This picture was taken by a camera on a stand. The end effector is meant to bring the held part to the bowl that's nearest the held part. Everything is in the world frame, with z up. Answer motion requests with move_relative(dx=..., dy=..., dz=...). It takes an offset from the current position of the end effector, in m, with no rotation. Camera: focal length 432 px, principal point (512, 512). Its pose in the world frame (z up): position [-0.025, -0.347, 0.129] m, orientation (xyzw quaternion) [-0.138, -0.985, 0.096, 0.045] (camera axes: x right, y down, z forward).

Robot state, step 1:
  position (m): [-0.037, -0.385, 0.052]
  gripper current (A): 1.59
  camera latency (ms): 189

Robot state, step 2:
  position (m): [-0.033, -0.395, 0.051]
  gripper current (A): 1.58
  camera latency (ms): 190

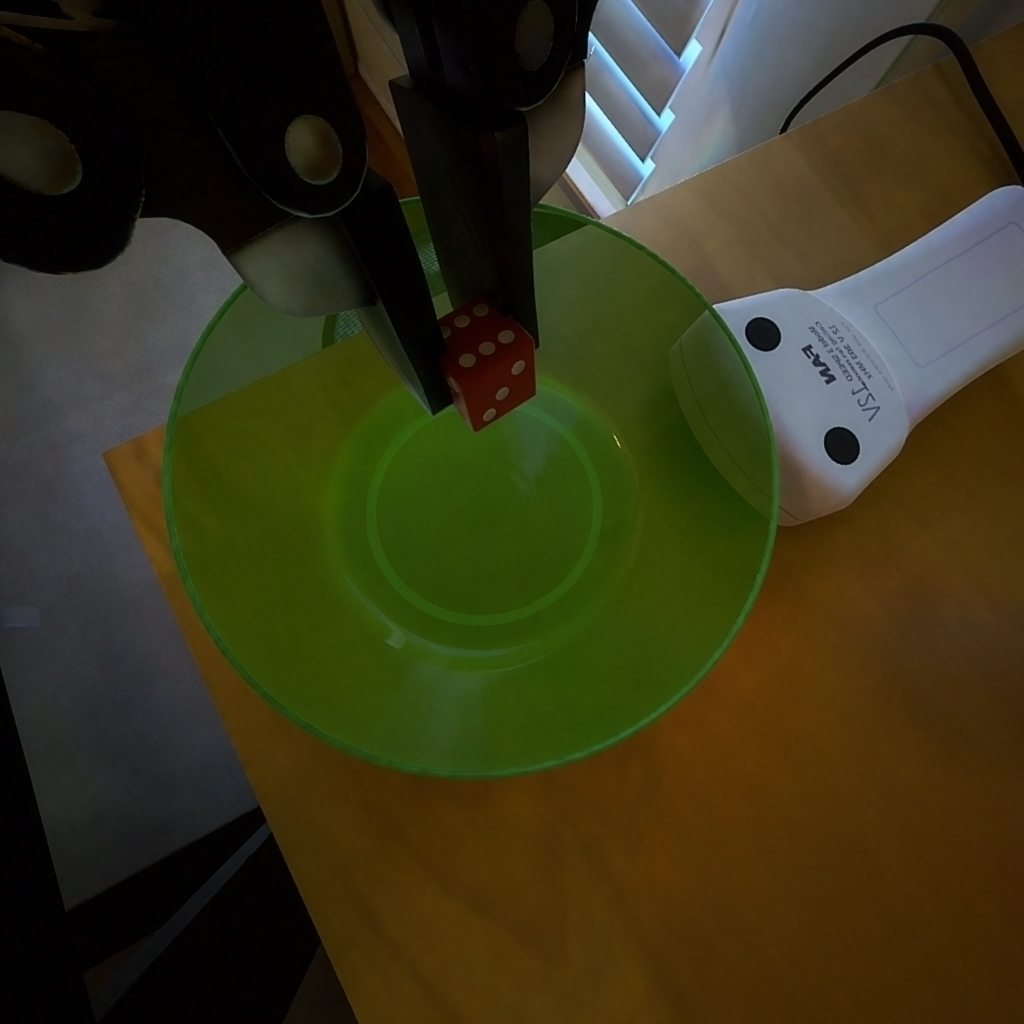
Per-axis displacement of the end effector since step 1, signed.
[0.004, -0.010, -0.001]
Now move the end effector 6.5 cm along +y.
move_relative(dx=0.000, dy=0.065, dz=0.000)
